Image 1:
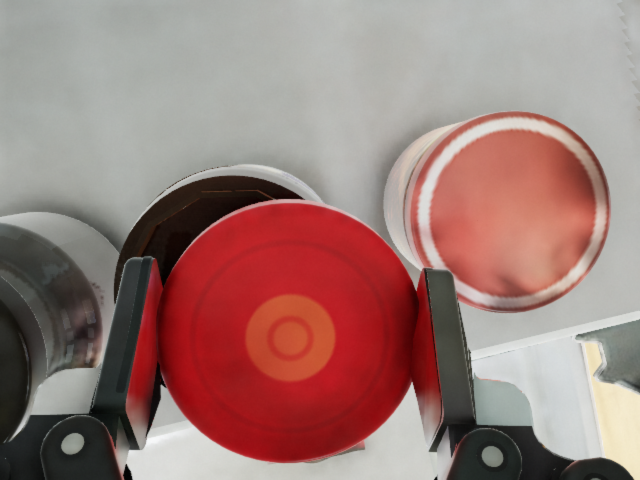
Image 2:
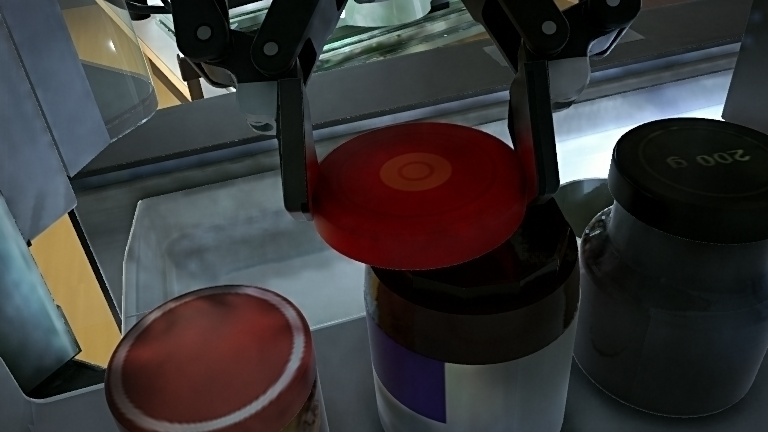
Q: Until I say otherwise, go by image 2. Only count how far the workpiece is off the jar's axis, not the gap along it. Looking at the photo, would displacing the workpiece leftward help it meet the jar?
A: No

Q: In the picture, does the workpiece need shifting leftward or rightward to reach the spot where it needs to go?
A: It needs shifting rightward.

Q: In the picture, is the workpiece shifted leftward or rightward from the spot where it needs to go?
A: It's shifted leftward.

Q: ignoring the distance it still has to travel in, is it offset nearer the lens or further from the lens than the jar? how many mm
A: further from the lens, 3.6 mm

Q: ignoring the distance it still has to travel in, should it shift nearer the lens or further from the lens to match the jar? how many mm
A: nearer the lens, 3.6 mm
